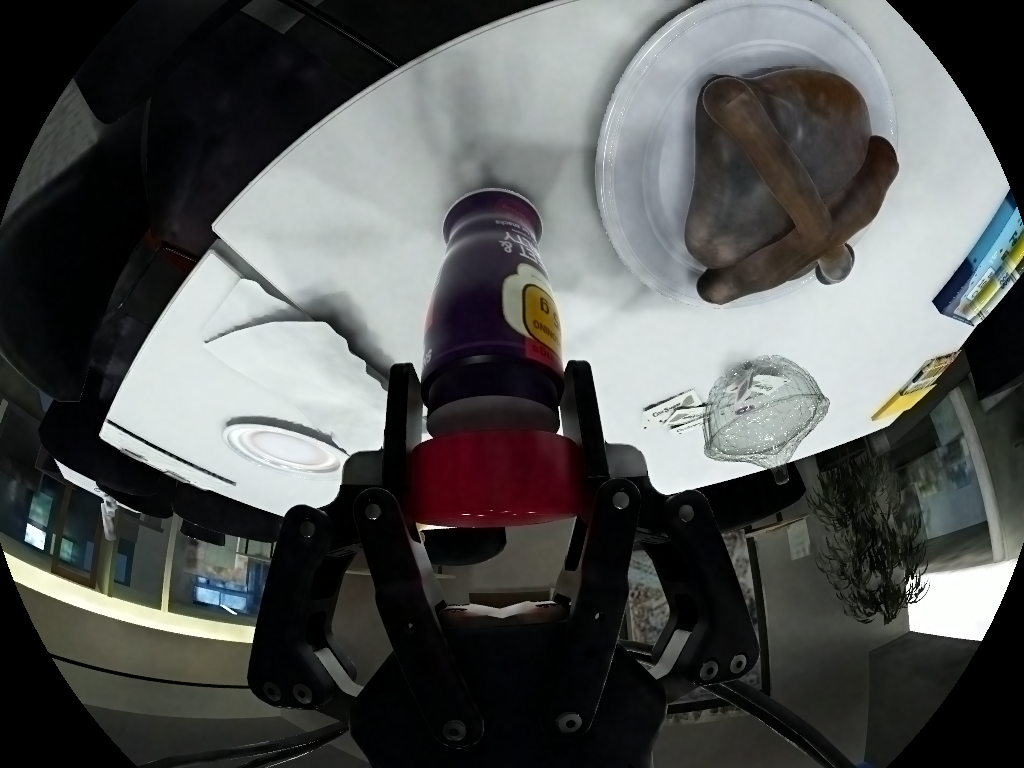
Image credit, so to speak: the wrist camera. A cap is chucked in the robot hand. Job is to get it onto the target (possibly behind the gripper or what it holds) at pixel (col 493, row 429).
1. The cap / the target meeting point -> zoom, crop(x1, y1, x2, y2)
crop(350, 340, 570, 560)
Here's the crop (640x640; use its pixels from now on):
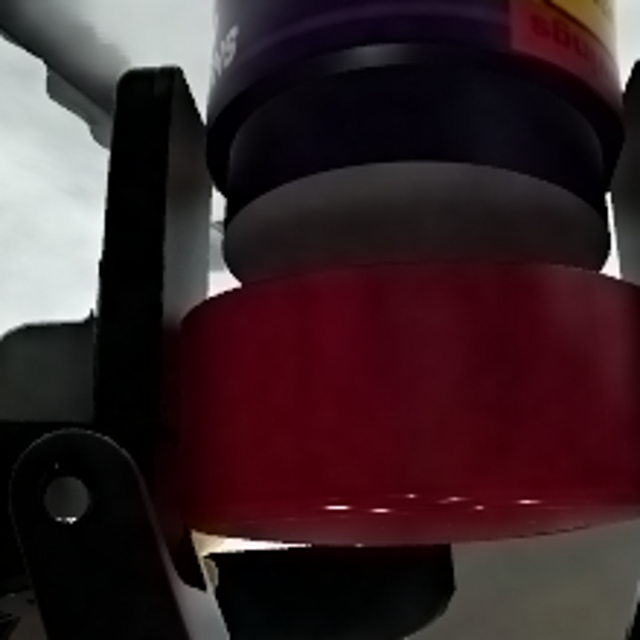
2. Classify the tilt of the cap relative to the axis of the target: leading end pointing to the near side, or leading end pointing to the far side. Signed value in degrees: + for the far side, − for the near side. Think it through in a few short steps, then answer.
Leading end at (420, 333)
20 mm back along its center line: (429, 522)
If it were straight, that would be at (423, 519)
The difference has a component of 5.0 px to the far side
At about 1.95 px/mm, that's 5.0 / 1.95 = 2.6 mm
Its tail end leans asin(2.6 / 20) = 7° that way, so its leading end points to the near side
Answer: -7
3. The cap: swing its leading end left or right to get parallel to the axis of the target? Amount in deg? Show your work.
Leading end at (420, 333)
20 mm back along its center line: (429, 522)
If it were straight, that would be at (423, 519)
The difference has a component of 5.4 px right
At about 10.07 px/mm, that's 5.4 / 10.07 = 0.5 mm
Its tail end leans asin(0.5 / 20) = 1° that way, so its leading end points left
Answer: 1 degree right
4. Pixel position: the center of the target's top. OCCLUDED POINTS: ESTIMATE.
(416, 260)
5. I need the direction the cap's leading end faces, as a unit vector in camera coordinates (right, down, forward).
[-0.06, -0.91, 0.42]
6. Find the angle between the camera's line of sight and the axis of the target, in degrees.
65
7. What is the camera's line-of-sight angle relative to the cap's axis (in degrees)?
76
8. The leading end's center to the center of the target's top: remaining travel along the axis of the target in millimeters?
8.2 mm
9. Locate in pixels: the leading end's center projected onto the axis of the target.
(417, 331)
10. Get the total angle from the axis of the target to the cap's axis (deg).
8
